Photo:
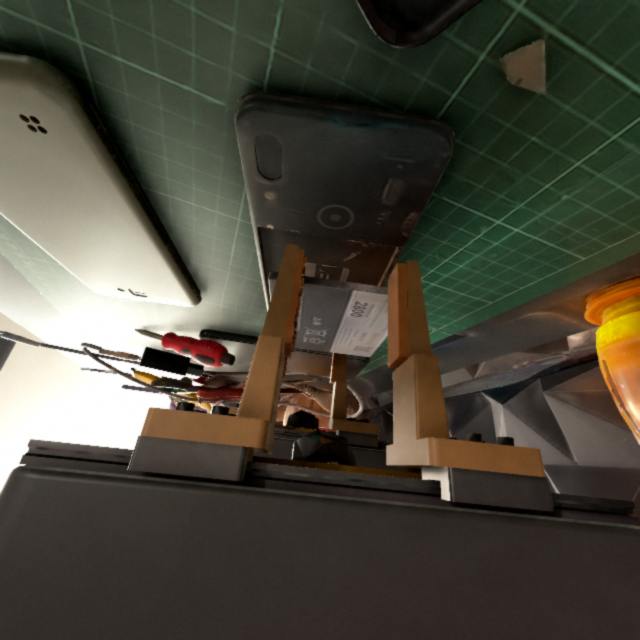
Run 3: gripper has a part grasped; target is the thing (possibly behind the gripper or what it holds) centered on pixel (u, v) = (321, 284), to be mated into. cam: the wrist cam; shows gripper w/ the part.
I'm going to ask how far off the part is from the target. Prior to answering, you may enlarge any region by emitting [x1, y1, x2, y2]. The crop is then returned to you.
[210, 60, 540, 390]
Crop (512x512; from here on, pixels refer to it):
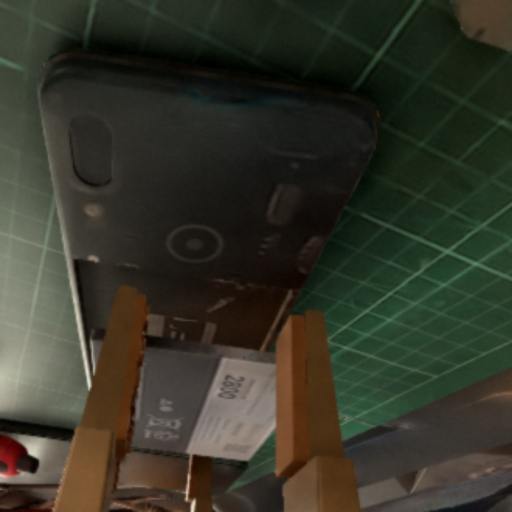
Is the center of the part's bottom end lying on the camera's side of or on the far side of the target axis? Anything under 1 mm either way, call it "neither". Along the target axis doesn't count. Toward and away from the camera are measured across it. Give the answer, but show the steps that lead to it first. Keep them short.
Leading end at [188, 404], target at [172, 348]
Gap along the axis ≈ 22.8 mm
Pushed straight in, it lands at [195, 344]
Its miss has a component of 6.5 px towards the camera
Scale that way ≈ 1.5 px/mm
Offset = 6.5 / 1.5 = 4.3 mm
Final answer: Camera's side
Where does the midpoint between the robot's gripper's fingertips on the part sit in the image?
[216, 319]
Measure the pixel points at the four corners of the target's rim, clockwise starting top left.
[71, 257], [295, 289], [236, 406], [92, 386]
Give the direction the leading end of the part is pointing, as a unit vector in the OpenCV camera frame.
[0.10, -0.90, 0.42]
